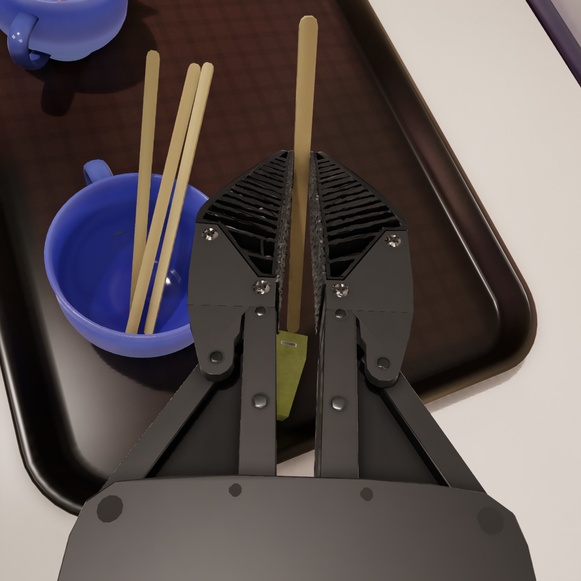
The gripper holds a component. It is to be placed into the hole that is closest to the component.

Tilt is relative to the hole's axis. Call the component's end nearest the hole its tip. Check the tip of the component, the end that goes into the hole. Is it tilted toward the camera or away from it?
Away from it
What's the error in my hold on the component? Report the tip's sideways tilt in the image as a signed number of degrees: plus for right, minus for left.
8°
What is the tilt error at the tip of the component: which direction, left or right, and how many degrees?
Right, 8°
